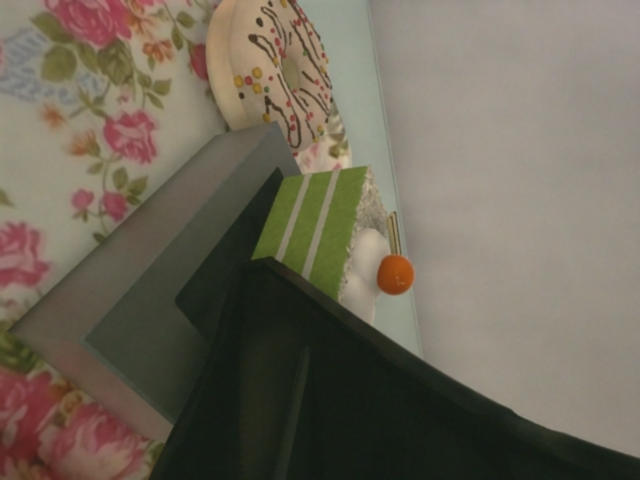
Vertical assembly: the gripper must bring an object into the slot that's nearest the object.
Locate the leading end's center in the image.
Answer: (274, 271)
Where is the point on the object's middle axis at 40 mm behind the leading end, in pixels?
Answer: (392, 270)
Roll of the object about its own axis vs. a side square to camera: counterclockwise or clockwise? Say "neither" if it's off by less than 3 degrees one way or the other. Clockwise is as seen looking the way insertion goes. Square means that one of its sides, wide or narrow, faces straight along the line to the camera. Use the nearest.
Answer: Clockwise
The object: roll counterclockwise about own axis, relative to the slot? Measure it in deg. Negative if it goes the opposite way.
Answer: 10
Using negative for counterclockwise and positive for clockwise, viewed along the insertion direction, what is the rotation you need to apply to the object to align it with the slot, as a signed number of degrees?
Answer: +10°
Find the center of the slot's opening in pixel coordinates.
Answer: (256, 257)
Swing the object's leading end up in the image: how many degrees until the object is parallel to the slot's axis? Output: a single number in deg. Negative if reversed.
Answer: 0
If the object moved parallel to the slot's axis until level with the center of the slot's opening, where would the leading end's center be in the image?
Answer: (260, 271)
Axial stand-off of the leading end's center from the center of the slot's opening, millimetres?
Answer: 6 mm
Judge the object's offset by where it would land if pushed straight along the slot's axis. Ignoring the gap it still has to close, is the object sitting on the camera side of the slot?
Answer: No
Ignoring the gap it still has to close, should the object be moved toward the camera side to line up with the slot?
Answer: Yes
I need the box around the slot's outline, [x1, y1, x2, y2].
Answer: [172, 165, 310, 369]
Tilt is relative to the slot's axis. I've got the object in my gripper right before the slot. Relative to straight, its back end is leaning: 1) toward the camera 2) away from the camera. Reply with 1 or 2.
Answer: 2
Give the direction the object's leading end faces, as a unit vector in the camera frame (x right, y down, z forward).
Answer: [-0.91, 0.04, 0.41]
